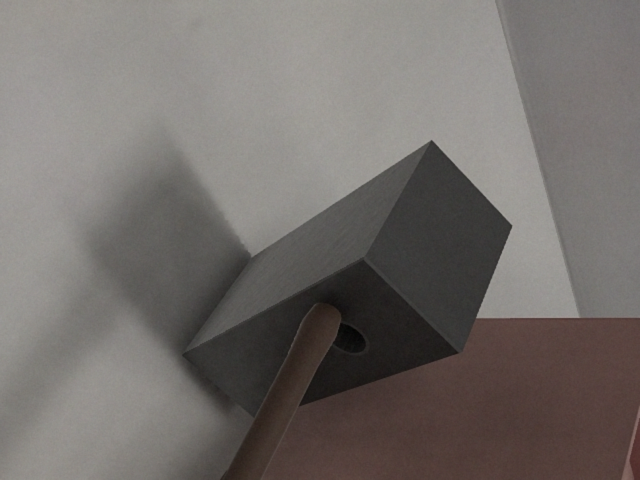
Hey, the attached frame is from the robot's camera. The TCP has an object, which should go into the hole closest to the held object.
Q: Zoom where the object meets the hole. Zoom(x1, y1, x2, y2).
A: zoom(220, 240, 440, 460)
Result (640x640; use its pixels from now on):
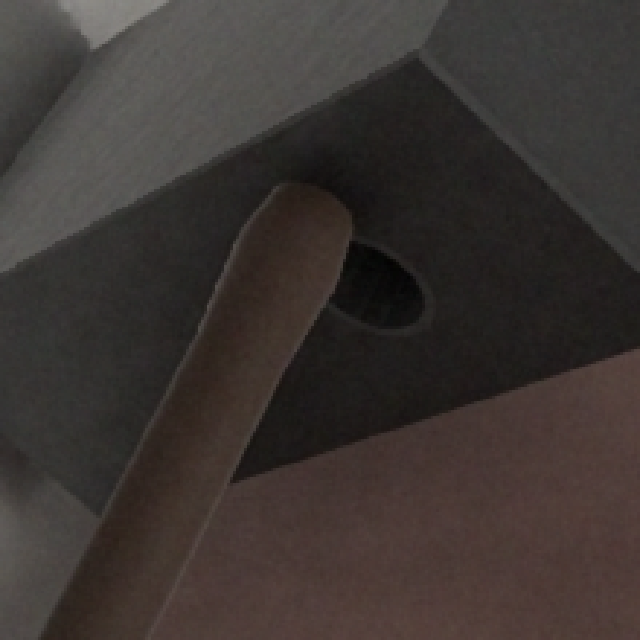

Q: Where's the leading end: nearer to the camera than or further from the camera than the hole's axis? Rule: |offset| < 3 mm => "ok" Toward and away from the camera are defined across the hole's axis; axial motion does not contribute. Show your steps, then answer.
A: Leading end at (312, 211), hole at (366, 285)
Gap along the axis ≈ 1.5 mm
Pushed straight in, it lands at (319, 198)
Its miss has a component of 52.5 px nearer to the camera
Scale that way ≈ 7.32 px/mm
Offset = 52.5 / 7.32 = 7.2 mm
So: nearer

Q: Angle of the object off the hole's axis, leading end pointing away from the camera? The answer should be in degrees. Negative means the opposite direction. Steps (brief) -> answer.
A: If it were straight, the object would be seen about 55° from end-on
It's seen about 56° from end-on
Its back end leans 56 - 55 = 1° further from the camera, so its leading end points nearer to the camera
So: -1

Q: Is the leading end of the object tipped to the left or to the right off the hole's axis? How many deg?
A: left, 2°

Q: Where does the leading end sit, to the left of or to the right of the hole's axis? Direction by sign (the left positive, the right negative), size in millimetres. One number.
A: 6.5

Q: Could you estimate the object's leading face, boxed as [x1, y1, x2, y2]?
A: [269, 179, 355, 243]

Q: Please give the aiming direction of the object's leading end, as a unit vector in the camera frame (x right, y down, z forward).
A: [0.39, -0.68, 0.63]

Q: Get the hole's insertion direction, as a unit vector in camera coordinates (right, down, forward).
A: [0.42, -0.65, 0.64]

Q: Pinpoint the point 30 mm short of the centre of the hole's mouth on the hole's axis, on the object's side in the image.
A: (197, 595)

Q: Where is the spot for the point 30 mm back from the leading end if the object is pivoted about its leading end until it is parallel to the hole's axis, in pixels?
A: (130, 524)

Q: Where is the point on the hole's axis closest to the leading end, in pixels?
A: (358, 298)
